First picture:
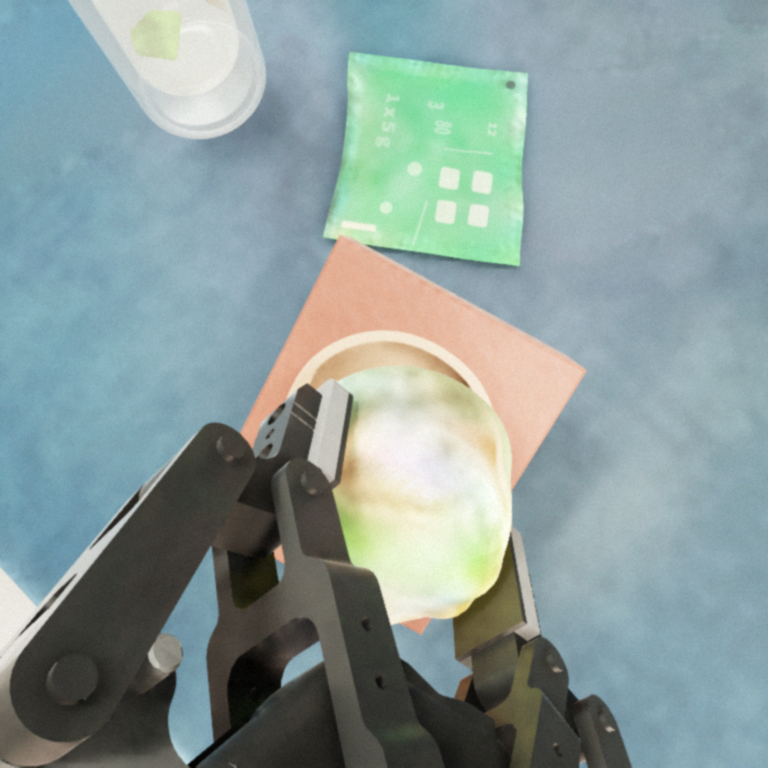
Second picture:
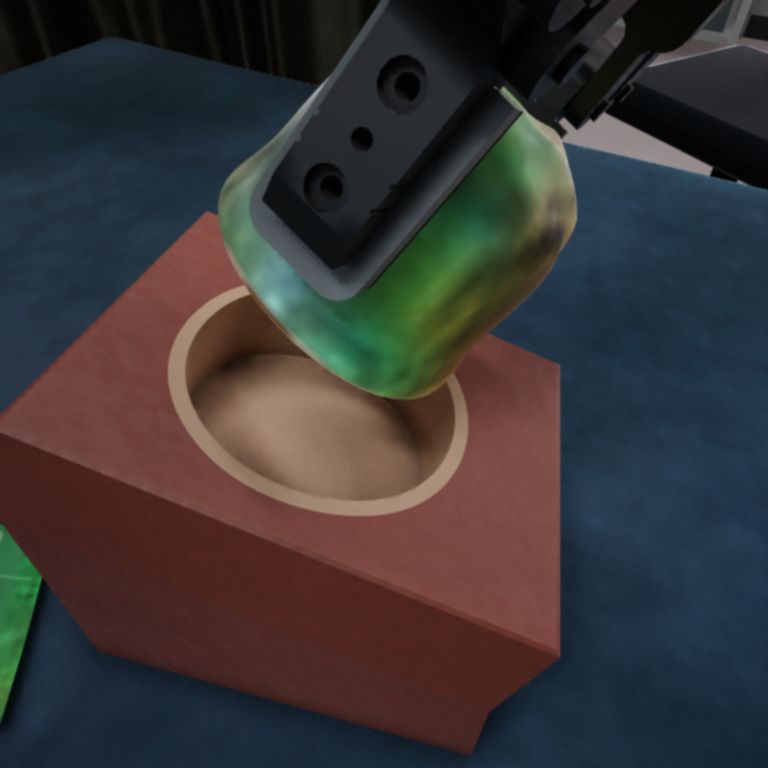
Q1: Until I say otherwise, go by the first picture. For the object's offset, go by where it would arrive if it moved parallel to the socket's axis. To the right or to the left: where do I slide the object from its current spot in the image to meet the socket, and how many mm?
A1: To the left, 5.7 mm
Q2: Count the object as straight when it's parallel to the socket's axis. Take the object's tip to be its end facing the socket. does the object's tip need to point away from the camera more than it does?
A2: yes
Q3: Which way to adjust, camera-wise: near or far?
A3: Far.
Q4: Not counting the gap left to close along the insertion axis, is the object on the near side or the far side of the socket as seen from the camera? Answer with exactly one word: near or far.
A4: near
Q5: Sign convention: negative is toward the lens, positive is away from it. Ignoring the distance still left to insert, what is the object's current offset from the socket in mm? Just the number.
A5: -4.4
